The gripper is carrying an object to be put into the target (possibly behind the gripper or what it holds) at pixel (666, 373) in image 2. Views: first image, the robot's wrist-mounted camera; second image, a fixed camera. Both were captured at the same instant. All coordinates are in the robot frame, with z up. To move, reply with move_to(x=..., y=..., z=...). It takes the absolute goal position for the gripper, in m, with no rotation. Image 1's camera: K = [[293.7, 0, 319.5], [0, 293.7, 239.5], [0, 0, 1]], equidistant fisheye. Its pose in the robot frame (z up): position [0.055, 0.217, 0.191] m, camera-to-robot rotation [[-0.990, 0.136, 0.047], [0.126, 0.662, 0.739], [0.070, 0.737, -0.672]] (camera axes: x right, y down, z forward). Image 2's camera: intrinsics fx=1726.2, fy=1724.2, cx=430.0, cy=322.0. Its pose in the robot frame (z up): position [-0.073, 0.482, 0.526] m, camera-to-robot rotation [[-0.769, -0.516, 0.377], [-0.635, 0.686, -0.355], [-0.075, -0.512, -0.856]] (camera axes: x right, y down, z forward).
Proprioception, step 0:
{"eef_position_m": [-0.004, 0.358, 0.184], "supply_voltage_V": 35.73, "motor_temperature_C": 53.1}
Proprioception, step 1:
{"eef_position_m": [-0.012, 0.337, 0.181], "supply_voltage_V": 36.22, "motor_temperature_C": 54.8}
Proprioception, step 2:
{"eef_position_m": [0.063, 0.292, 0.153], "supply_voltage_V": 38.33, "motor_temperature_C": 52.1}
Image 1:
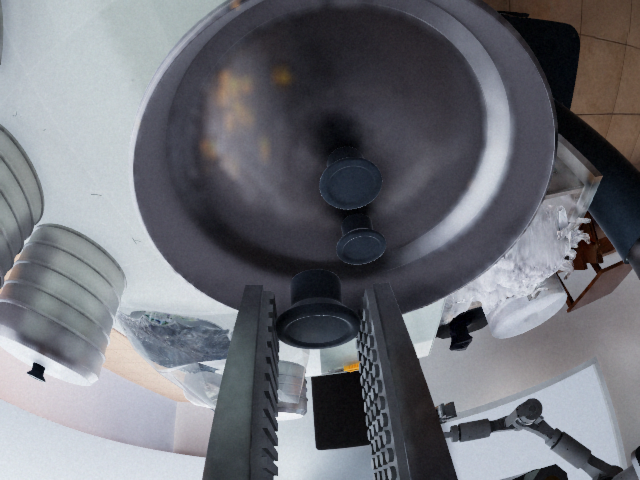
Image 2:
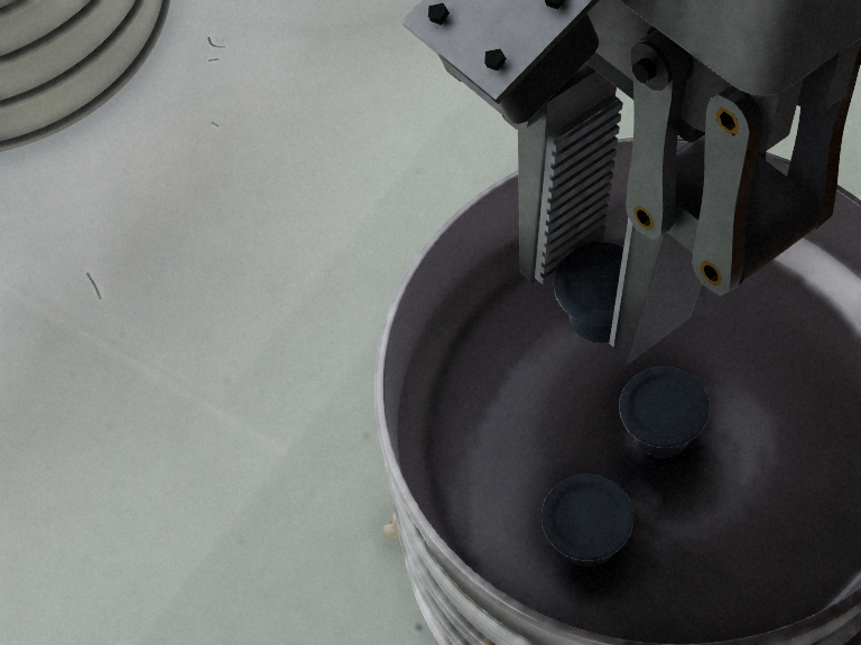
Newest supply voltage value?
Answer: 38.33 V
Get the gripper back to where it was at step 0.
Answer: move_to(x=-0.004, y=0.358, z=0.184)
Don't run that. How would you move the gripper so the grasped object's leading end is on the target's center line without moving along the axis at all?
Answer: move_to(x=0.045, y=0.287, z=0.153)
